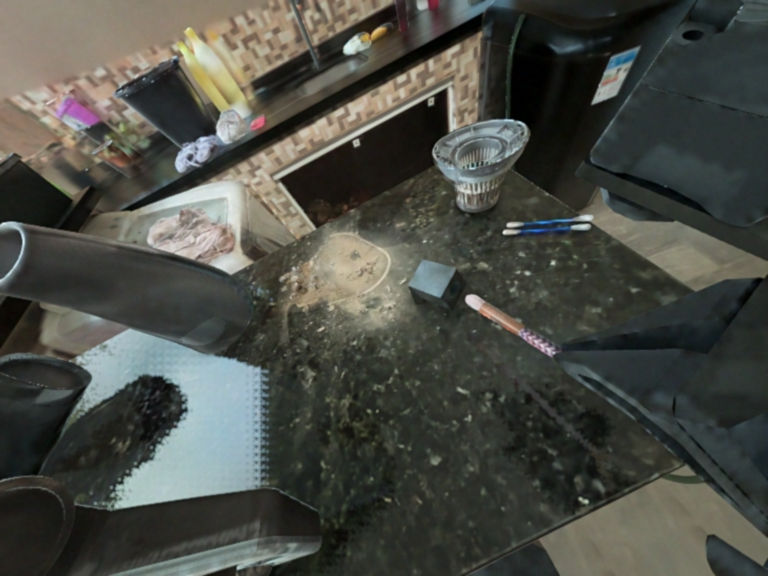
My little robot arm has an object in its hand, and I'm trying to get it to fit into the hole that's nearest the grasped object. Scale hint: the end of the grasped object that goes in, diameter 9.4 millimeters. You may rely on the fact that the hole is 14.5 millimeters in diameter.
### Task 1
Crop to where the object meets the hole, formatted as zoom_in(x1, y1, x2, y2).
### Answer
zoom_in(410, 240, 510, 340)
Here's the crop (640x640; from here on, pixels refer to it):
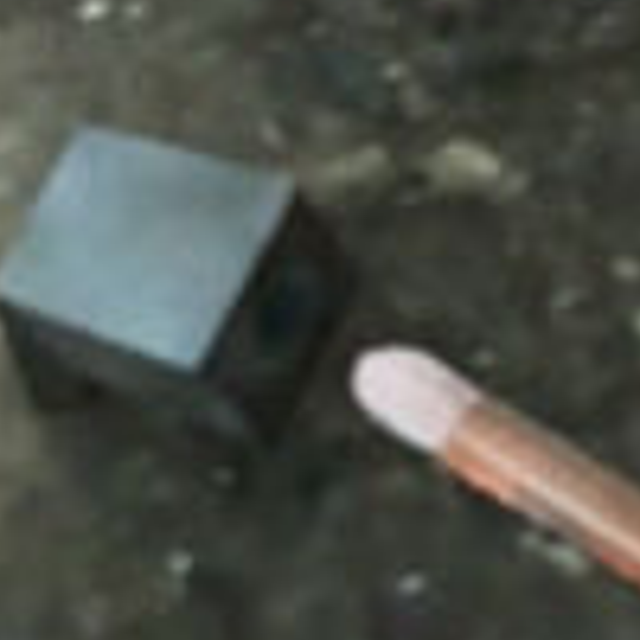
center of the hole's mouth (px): (286, 319)
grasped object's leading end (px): (363, 365)
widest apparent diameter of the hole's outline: 112 px
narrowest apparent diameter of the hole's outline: 56 px
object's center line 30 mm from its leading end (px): (575, 496)
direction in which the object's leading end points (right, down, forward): [-0.55, -0.46, 0.70]
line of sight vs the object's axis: 62.8°
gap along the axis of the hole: 13.0 mm
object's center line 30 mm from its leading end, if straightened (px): (603, 448)
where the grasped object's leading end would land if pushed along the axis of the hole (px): (275, 335)
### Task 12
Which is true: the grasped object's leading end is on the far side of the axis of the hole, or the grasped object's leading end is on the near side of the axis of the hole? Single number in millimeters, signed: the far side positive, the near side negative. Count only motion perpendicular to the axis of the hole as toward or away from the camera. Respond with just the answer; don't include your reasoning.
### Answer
-1.4
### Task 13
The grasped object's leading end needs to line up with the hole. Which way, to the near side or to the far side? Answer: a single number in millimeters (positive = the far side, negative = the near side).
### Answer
1.4
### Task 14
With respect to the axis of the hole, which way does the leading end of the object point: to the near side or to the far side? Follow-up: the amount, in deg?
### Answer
far side, 1.5°
